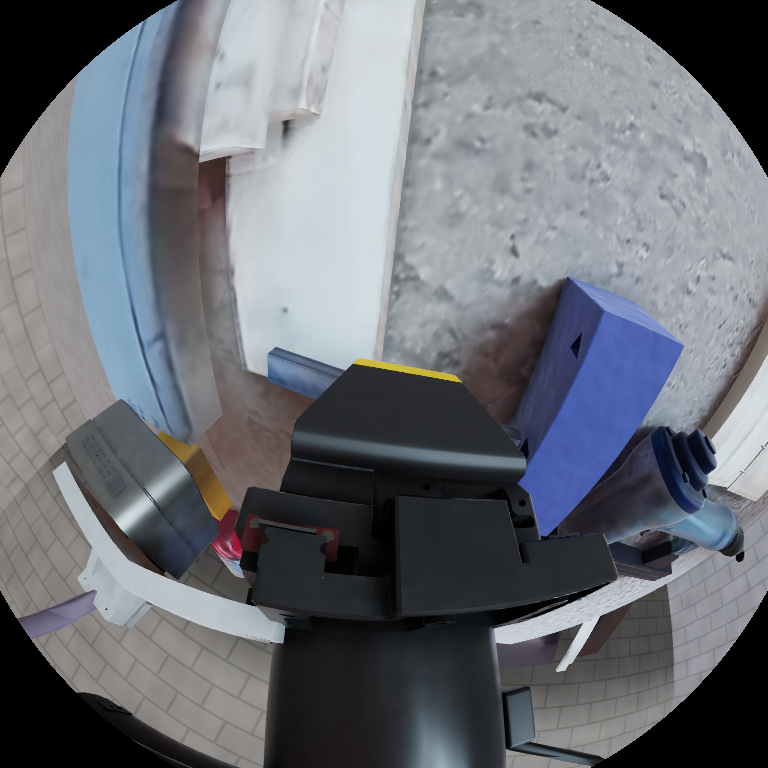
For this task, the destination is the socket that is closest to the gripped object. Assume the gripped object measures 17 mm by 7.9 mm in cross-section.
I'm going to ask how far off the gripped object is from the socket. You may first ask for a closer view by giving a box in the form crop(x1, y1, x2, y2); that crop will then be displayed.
crop(440, 390, 560, 510)
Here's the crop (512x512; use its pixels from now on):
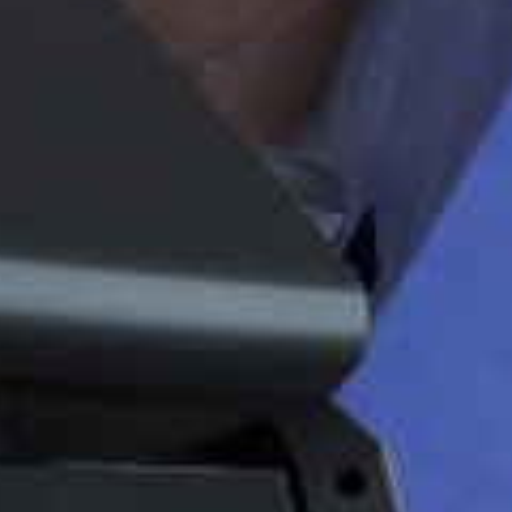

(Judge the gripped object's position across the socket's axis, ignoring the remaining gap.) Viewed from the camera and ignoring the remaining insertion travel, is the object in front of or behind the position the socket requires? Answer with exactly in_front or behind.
behind

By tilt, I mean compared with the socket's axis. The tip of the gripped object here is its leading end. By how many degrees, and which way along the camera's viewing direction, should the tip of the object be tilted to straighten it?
6° toward the camera

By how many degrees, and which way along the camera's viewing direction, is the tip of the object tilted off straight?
6° away from the camera

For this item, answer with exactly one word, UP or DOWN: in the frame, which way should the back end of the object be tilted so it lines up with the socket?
DOWN

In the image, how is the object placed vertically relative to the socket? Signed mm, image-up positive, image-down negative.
+5.4 mm

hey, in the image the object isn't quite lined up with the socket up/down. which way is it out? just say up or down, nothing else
up

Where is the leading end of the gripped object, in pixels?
[309, 245]

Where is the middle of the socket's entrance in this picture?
[337, 303]

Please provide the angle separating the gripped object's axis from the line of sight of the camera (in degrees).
68

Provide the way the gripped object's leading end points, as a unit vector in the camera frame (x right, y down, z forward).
[0.94, 0.32, -0.09]

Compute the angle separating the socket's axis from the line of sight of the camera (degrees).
72

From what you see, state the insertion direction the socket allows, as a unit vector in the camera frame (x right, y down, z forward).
[0.95, 0.24, -0.18]

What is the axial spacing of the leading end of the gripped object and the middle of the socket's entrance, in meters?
0.0038

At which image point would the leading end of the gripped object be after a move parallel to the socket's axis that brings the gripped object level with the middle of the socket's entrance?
[340, 252]
